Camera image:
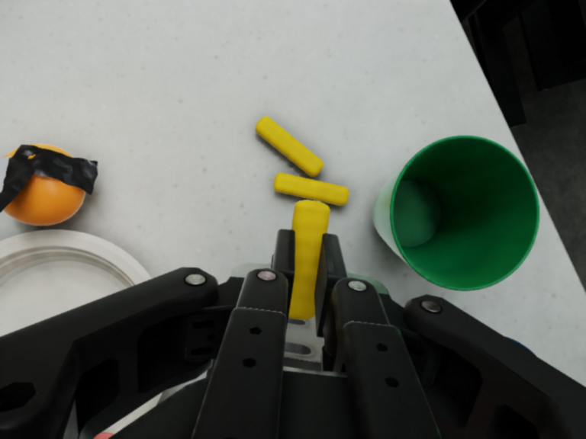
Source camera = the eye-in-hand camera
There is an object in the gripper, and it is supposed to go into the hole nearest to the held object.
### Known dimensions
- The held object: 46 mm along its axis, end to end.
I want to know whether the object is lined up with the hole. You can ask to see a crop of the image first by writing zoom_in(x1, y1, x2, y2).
zoom_in(140, 180, 390, 430)
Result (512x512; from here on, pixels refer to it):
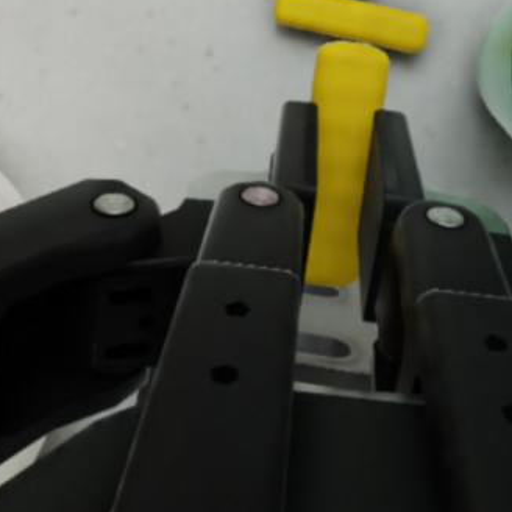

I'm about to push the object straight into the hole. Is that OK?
Not yet. Swing the object's tail end 4 deg farther from the camera, pivoting on its leading end. Move the object 4 mm farther from the camera. Then guide it straight in.

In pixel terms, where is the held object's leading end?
[322, 282]

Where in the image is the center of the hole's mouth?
[311, 343]

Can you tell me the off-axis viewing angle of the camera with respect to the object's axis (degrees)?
72 deg

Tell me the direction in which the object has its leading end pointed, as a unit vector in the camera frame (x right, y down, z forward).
[-0.13, 0.99, 0.07]

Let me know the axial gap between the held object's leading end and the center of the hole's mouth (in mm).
13 mm

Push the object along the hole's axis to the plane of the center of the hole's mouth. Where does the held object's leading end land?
[310, 350]

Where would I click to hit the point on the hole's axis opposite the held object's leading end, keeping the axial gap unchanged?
[322, 277]
